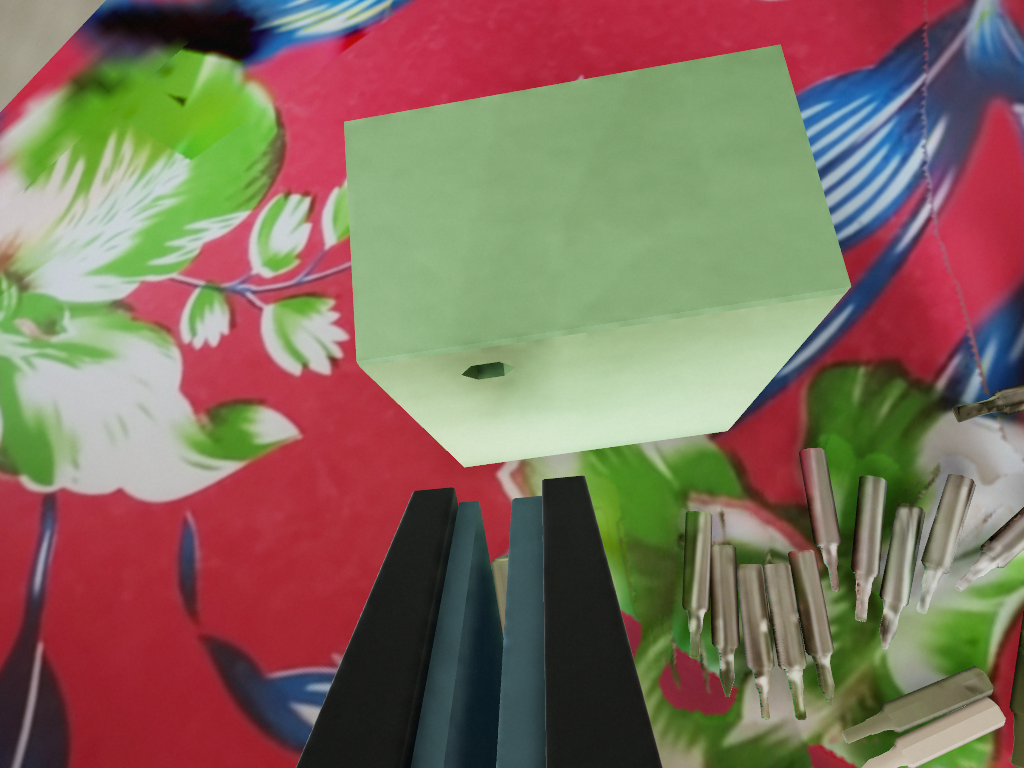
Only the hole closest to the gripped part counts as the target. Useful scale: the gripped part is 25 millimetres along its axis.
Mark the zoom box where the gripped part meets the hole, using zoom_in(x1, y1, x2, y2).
zoom_in(320, 290, 680, 650)
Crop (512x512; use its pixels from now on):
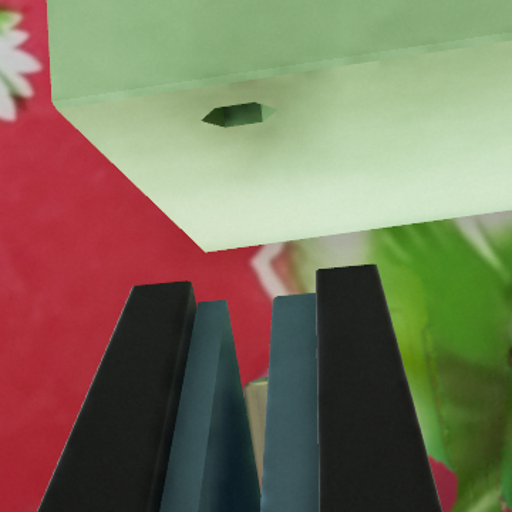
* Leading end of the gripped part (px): (272, 379)
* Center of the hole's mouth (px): (239, 115)
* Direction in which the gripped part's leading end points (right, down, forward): [-0.14, -0.99, 0.06]
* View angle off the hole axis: 71 degrees
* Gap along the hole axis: 20.9 mm
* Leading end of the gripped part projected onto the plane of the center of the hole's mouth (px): (243, 131)
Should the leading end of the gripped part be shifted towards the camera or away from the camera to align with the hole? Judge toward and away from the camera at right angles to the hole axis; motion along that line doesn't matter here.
Towards
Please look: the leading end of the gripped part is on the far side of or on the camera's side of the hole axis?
Far side
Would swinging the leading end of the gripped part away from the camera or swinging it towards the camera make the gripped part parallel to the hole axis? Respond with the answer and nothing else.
Away
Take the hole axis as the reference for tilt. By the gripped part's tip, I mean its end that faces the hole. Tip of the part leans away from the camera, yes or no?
No
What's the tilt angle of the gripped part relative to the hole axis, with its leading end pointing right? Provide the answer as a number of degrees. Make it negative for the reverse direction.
-1
